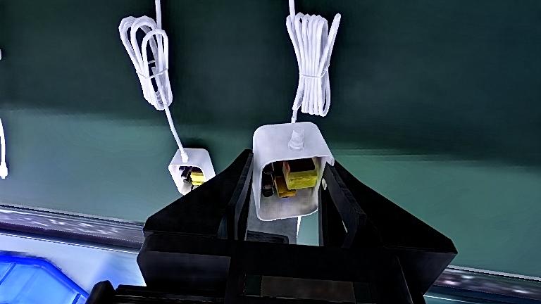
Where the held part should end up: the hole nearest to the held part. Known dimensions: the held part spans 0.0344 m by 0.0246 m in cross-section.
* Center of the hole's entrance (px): (259, 251)
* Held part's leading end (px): (282, 200)
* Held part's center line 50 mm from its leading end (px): (293, 135)
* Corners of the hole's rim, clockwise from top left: (237, 231), (285, 238), (282, 273), (230, 265)
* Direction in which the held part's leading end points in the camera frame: [-0.07, 0.70, 0.71]
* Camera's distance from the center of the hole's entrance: 22.5 cm
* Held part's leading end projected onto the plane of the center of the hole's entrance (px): (273, 253)
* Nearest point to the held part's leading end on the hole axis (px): (264, 197)
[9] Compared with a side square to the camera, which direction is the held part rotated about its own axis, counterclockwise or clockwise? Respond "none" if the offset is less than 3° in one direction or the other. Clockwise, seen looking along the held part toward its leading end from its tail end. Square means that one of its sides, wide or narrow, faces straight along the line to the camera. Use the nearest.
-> Counterclockwise
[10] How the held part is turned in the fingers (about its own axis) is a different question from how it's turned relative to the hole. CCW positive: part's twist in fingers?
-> +14°
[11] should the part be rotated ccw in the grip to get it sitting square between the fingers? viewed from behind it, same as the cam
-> no
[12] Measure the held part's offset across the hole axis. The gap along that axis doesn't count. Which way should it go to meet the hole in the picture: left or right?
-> Left
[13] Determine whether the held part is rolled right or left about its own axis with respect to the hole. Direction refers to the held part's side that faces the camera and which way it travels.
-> Right
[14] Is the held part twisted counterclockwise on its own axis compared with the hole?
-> Yes
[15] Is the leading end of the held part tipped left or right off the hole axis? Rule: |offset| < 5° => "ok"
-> ok
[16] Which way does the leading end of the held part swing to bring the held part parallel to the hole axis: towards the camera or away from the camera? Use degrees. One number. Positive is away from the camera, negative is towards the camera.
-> -2
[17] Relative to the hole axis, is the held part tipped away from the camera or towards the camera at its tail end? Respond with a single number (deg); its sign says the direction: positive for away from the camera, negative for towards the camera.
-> -2
